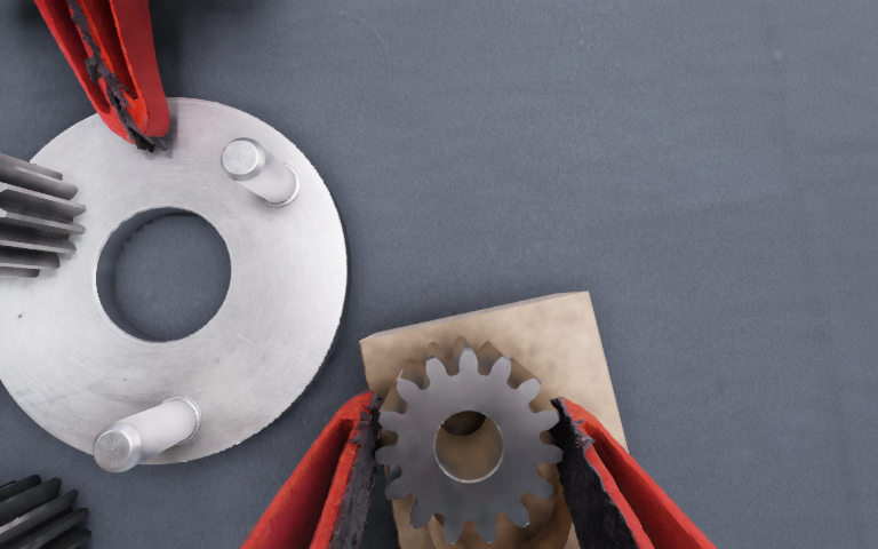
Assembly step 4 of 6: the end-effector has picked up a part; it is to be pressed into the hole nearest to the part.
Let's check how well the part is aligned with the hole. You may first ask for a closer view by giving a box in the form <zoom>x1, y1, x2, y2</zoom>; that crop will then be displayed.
<zoom>100, 29, 620, 549</zoom>
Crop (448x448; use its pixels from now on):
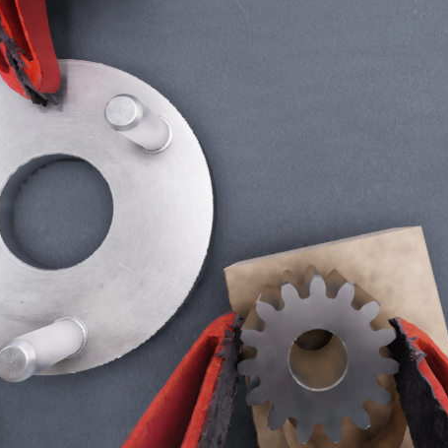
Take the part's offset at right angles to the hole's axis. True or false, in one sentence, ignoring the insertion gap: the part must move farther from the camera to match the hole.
True, it must move farther from the camera.
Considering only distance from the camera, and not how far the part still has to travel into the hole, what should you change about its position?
Move it farther from the camera
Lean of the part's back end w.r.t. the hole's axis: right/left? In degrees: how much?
0.0°
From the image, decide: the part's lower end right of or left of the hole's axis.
left
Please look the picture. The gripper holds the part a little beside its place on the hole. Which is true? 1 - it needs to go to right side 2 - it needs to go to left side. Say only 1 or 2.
1
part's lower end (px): (311, 327)
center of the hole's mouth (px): (344, 411)
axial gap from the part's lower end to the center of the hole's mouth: 2.8 mm
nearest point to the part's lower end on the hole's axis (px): (345, 416)
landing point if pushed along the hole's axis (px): (310, 325)
